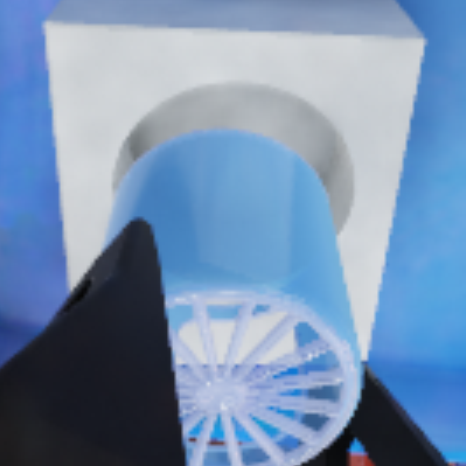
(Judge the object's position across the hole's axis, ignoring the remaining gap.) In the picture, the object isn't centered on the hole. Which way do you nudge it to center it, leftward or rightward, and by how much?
Rightward, 3.4 mm
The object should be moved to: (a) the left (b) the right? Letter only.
b
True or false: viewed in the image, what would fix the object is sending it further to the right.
True
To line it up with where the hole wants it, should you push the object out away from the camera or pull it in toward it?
Pull in
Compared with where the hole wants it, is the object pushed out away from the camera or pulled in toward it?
Pushed out
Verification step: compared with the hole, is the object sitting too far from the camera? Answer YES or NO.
YES
